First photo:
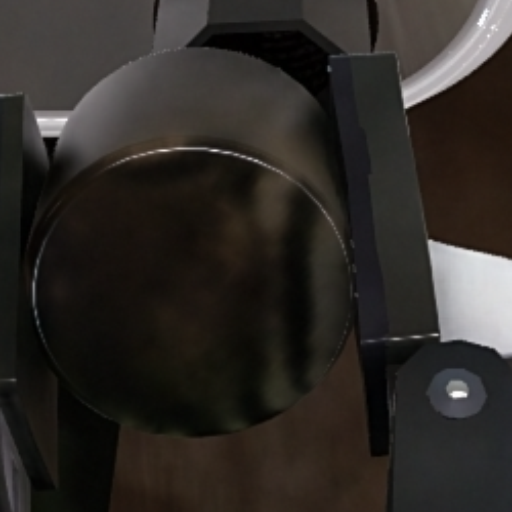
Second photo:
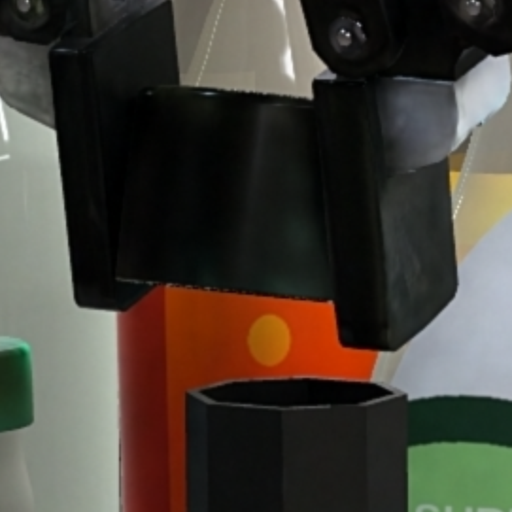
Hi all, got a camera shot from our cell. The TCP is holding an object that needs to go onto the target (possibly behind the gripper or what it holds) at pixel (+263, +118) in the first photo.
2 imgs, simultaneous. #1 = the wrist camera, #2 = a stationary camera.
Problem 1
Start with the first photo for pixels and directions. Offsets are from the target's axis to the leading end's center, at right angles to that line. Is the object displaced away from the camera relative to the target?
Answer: Yes

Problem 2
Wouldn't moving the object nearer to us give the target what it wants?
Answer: Yes

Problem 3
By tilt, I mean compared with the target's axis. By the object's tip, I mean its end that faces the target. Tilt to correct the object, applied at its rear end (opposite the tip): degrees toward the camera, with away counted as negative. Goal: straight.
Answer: -10°

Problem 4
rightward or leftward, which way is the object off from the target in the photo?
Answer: leftward
